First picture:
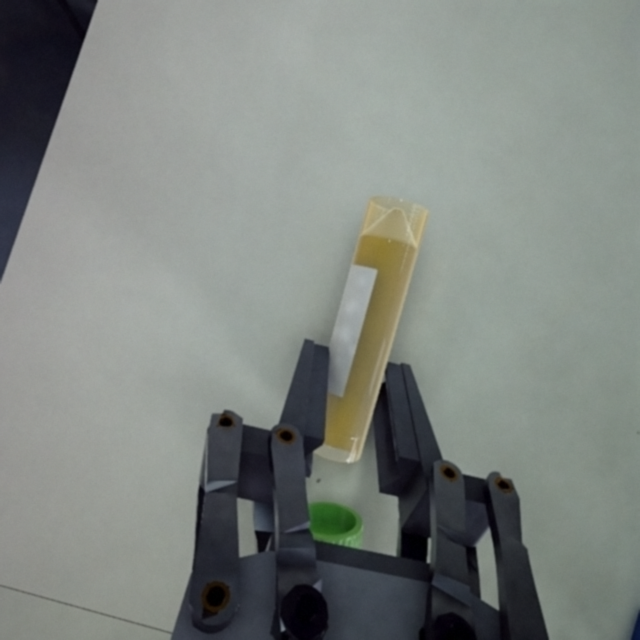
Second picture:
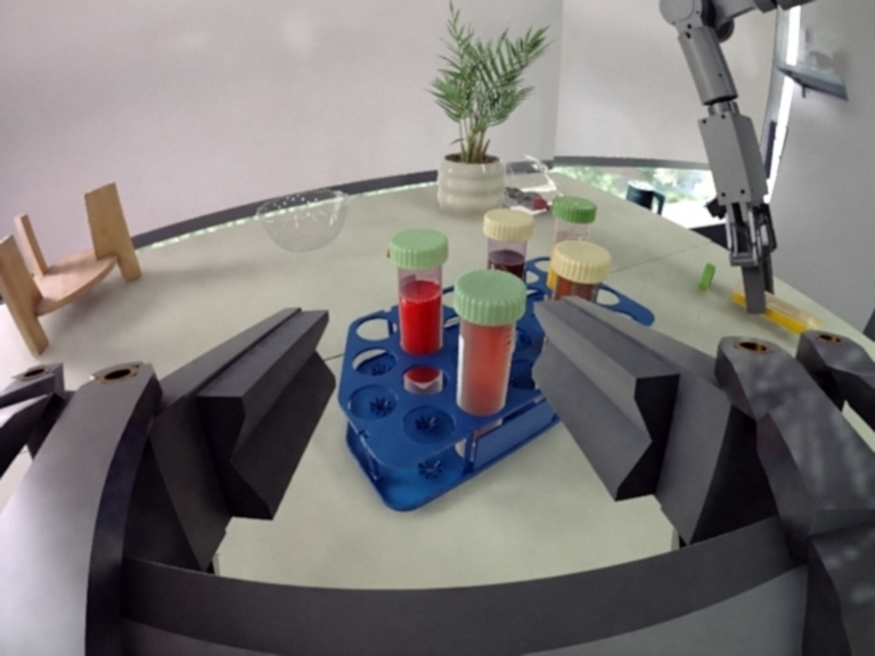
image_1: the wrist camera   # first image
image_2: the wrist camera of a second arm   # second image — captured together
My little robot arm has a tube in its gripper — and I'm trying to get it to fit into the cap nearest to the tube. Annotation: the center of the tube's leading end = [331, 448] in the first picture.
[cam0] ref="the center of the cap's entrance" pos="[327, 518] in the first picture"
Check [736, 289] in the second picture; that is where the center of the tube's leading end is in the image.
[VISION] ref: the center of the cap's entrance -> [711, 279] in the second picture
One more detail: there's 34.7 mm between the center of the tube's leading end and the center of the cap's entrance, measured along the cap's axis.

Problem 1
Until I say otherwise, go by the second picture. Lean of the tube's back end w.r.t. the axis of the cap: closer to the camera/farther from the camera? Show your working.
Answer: If it were straight, the tube would be seen about 90° from end-on
It's seen about 78° from end-on
Its back end leans 90 - 78 = 12° closer to the camera, so its leading end points farther from the camera
Answer: closer
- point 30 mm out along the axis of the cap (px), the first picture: [330, 456]
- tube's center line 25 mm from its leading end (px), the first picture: [345, 398]
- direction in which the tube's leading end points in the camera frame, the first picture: [-0.25, 0.96, 0.10]
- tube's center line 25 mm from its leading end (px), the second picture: [754, 298]
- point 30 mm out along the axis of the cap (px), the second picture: [732, 289]
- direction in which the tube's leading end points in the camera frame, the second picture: [-0.55, -0.43, 0.71]
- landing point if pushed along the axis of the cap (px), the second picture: [711, 278]
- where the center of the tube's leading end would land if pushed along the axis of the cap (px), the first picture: [327, 520]
